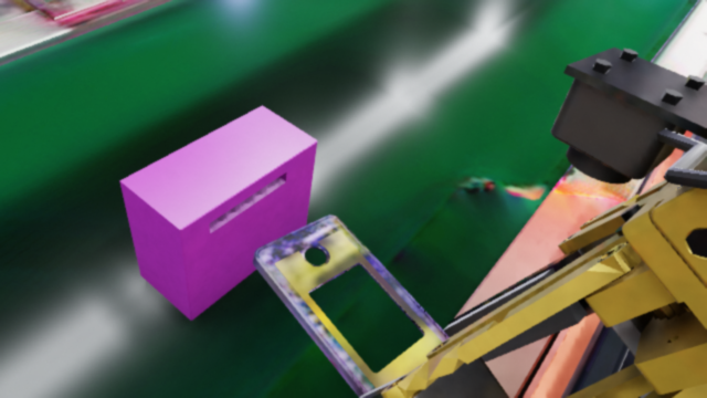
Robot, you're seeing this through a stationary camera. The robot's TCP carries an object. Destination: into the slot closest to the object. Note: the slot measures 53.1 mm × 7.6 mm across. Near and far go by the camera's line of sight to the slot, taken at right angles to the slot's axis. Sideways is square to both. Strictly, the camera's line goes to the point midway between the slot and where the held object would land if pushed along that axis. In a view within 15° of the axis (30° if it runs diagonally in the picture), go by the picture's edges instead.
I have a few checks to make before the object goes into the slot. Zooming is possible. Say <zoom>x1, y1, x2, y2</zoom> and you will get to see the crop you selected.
<zoom>140, 18, 520, 398</zoom>
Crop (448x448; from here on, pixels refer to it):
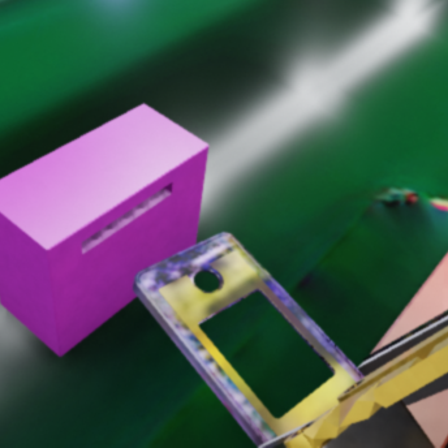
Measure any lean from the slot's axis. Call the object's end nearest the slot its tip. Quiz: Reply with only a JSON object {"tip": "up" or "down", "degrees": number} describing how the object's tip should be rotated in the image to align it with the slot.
{"tip": "down", "degrees": 11}
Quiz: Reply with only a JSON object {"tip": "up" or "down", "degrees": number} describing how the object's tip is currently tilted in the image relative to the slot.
{"tip": "up", "degrees": 11}
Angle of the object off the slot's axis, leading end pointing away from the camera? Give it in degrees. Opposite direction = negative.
+1
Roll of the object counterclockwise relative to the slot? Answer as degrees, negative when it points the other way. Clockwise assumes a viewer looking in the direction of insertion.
-5
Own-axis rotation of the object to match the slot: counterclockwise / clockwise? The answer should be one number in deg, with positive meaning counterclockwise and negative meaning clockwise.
+5
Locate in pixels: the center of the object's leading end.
[180, 255]
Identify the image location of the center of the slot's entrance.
[129, 216]
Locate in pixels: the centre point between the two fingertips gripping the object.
[322, 430]
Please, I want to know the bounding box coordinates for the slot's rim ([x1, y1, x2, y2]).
[81, 181, 172, 254]
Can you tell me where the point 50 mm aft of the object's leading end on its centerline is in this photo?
[258, 344]
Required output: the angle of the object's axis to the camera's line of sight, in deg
66 degrees
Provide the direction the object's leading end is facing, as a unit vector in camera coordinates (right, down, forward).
[-0.64, -0.66, 0.38]
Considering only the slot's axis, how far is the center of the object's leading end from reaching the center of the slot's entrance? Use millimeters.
30.1 mm
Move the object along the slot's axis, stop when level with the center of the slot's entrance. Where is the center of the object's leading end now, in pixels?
[129, 217]
